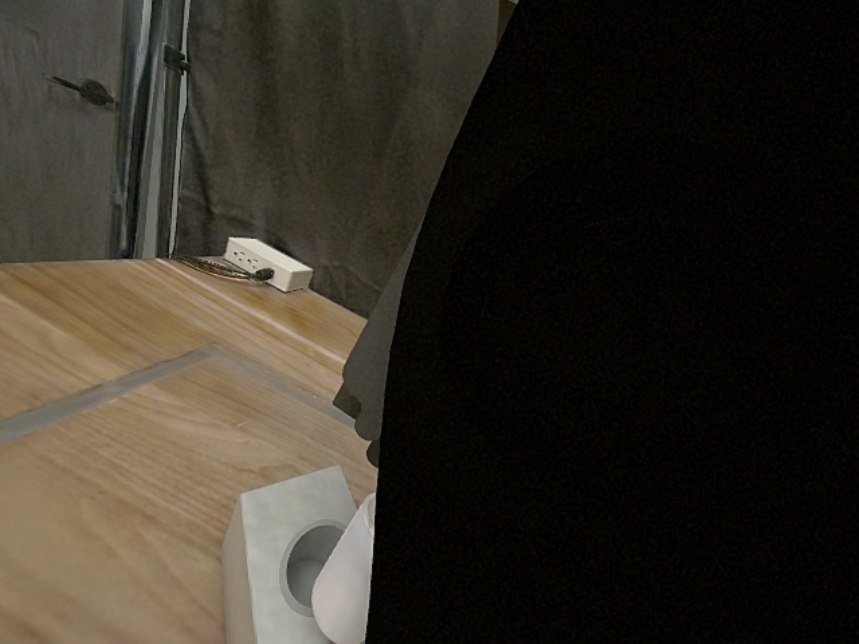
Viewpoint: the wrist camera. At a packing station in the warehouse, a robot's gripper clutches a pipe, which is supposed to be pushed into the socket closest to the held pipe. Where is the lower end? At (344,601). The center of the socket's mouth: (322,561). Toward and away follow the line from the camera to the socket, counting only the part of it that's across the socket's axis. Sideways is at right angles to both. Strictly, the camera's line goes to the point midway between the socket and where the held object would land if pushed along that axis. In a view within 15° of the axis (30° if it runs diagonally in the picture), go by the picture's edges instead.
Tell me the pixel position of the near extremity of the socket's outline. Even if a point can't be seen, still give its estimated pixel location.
(296,600)
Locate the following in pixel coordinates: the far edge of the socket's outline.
(343,531)
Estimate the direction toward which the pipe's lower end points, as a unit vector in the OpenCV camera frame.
[-0.52, 0.85, -0.05]
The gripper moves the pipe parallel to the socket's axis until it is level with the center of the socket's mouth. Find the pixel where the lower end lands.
(337,611)
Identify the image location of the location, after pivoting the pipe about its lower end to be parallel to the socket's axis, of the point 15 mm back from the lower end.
(355,585)
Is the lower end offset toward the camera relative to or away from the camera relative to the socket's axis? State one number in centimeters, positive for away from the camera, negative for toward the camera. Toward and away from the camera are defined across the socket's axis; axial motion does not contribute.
-1.04
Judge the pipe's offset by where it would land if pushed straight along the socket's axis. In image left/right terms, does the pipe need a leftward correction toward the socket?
Yes
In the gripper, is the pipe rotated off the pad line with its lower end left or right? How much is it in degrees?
0°
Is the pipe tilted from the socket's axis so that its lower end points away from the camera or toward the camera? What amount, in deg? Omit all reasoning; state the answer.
22° toward
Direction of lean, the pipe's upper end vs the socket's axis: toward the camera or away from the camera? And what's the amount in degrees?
22° away
